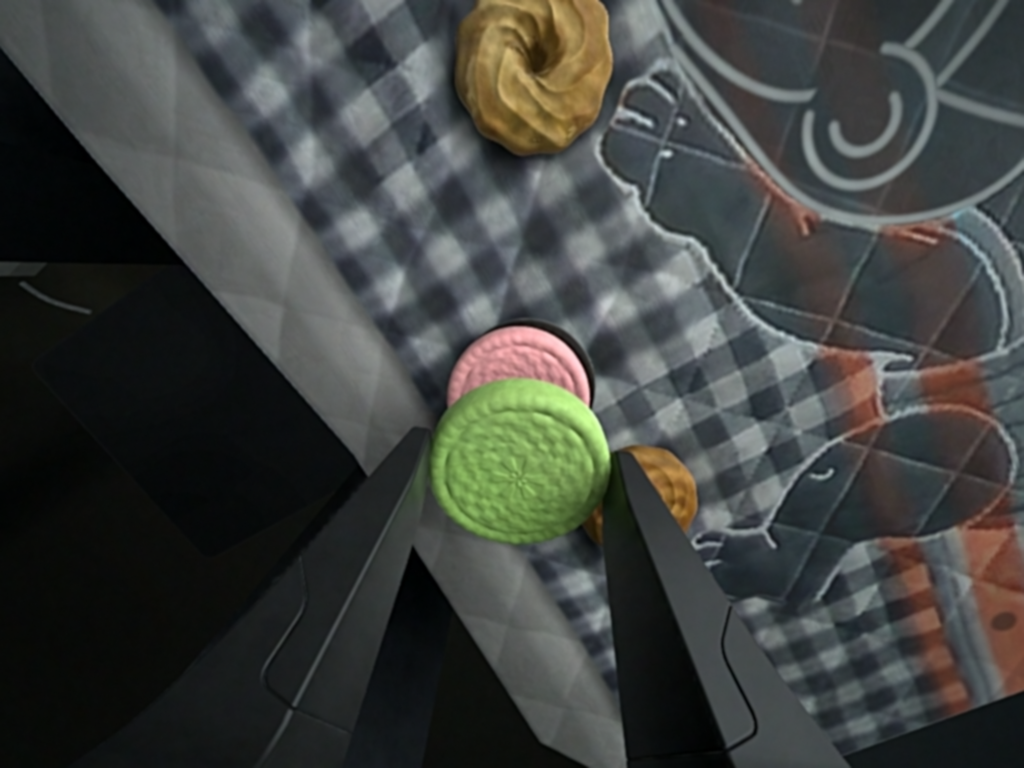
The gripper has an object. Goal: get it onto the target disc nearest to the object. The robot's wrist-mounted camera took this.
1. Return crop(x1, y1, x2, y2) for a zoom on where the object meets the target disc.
crop(380, 210, 750, 580)
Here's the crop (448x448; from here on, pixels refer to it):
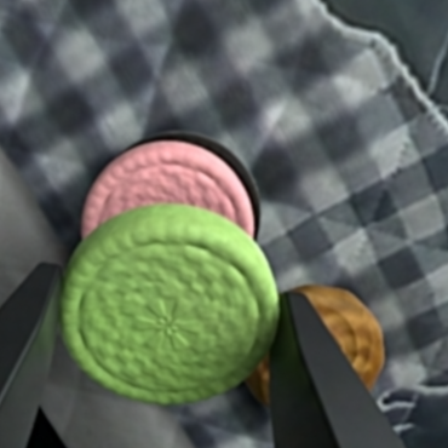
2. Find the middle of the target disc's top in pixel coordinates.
(166, 235)
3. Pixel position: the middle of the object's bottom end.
(167, 294)
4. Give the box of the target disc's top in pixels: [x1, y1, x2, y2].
[82, 150, 252, 312]
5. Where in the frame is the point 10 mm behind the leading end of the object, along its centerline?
(167, 325)
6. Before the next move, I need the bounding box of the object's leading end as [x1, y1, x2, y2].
[66, 200, 269, 373]
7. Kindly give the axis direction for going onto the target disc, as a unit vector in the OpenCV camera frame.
[0.02, -0.27, 0.96]
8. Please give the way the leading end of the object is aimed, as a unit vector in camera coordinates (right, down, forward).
[0.02, -0.40, 0.91]
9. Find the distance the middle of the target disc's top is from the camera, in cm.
10.9 cm
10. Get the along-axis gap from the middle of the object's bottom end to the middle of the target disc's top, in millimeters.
13.4
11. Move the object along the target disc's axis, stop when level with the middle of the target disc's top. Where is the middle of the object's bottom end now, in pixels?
(168, 269)
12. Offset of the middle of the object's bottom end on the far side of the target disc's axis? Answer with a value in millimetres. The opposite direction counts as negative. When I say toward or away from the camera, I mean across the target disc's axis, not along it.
8.2
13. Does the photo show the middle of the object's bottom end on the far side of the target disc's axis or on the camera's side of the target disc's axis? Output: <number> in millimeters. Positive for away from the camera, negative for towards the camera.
8.2
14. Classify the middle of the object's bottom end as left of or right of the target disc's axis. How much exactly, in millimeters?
0.4 mm right
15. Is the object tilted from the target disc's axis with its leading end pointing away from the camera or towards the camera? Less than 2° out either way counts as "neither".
towards
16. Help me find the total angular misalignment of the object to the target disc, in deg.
8
